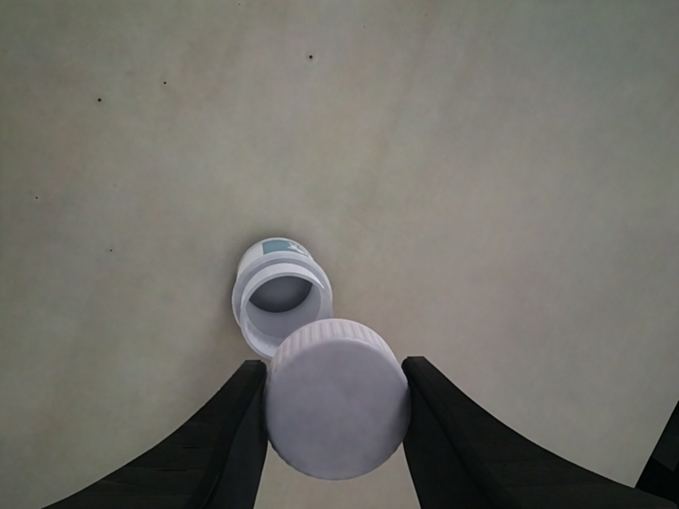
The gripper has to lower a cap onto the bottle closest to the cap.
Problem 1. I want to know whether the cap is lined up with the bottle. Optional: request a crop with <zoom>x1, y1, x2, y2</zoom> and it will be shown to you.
<zoom>120, 160, 420, 460</zoom>
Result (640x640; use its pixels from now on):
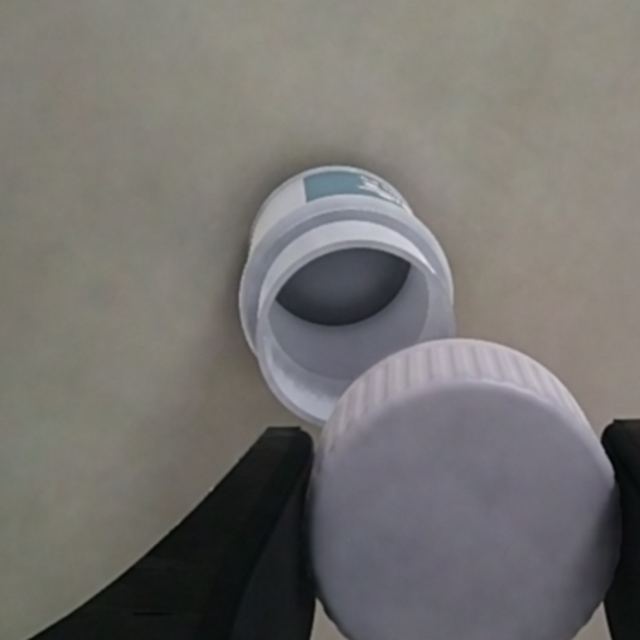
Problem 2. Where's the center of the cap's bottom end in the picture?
(455, 474)
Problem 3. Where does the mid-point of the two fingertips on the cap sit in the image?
(457, 487)
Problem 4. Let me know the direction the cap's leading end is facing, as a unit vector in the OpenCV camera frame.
[-0.07, -0.08, 0.99]
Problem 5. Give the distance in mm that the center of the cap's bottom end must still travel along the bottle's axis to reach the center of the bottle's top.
30 mm
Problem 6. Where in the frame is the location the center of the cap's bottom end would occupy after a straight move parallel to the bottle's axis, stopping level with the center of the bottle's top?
(422, 392)
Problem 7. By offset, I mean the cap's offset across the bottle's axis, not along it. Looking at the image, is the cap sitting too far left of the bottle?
No
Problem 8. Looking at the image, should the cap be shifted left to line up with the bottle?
Yes
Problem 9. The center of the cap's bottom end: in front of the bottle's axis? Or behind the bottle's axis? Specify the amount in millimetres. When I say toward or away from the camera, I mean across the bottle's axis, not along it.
Behind, 12 mm
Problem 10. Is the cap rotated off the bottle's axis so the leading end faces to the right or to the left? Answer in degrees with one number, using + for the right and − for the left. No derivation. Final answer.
5
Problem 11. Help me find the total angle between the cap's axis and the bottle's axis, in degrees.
8°
